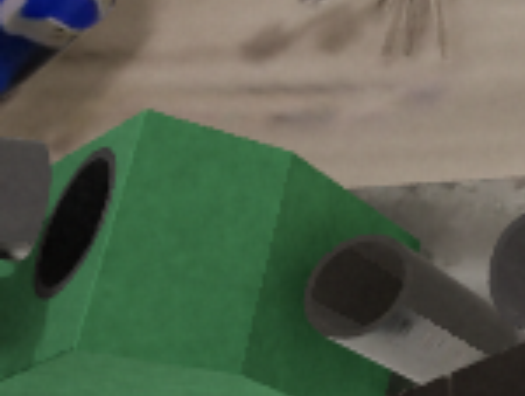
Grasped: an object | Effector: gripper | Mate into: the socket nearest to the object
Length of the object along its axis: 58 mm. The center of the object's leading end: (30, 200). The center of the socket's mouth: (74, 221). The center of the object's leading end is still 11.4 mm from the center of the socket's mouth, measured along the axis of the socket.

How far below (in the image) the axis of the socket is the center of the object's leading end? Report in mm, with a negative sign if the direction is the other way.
-3
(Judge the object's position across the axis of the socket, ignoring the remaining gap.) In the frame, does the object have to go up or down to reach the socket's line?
It has to go down in the frame.
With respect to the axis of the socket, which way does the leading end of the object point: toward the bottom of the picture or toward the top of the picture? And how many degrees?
up, 11°
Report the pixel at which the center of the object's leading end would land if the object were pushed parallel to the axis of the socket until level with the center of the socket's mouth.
(78, 211)
